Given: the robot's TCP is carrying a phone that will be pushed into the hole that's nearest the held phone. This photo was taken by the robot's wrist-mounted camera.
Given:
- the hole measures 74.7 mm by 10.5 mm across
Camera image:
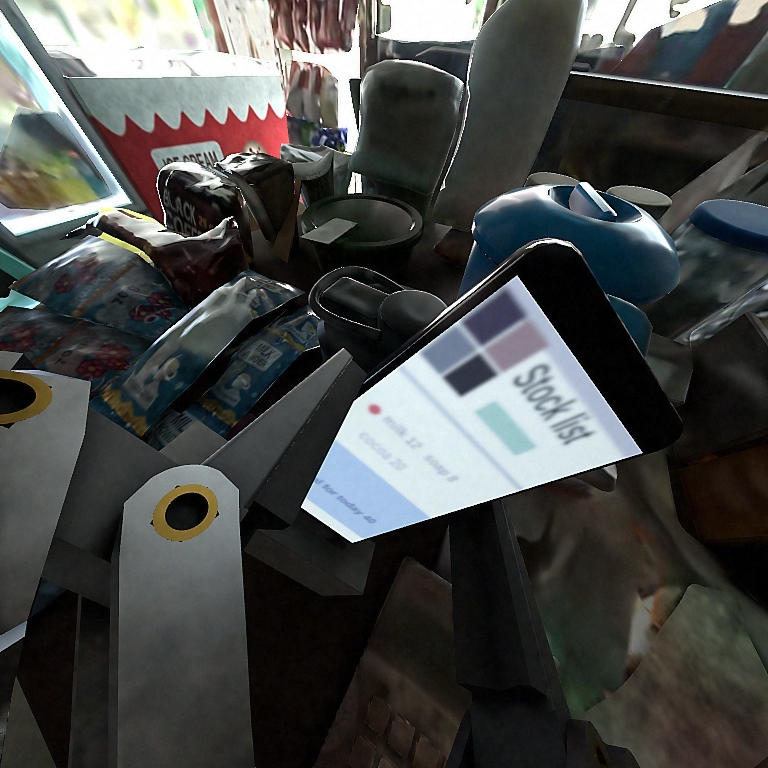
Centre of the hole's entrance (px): (299, 510)
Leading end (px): (305, 506)
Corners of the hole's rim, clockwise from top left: (250, 465), (350, 533), (344, 551), (237, 481)
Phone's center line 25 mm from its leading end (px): (330, 493)
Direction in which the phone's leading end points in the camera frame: [-0.69, 0.52, 0.50]
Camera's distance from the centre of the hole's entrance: 16.5 cm
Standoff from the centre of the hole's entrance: 3 mm
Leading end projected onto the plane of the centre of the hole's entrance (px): (302, 508)
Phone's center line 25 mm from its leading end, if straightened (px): (329, 496)

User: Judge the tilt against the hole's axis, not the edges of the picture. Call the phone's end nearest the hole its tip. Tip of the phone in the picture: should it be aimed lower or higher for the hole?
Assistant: higher

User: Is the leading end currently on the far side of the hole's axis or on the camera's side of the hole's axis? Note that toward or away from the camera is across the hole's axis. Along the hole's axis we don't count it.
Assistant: Far side

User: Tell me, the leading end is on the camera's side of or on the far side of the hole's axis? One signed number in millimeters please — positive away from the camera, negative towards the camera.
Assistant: +2

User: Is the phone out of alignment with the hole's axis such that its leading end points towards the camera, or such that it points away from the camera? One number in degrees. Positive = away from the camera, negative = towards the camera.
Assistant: -3

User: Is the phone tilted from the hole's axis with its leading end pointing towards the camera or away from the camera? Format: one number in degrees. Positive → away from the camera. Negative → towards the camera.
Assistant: -3

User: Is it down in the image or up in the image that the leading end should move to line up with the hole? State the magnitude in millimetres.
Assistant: 0 mm

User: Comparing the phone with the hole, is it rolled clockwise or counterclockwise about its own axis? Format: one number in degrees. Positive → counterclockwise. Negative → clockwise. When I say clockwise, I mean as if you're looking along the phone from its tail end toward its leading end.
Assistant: -1
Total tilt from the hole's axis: 4 degrees
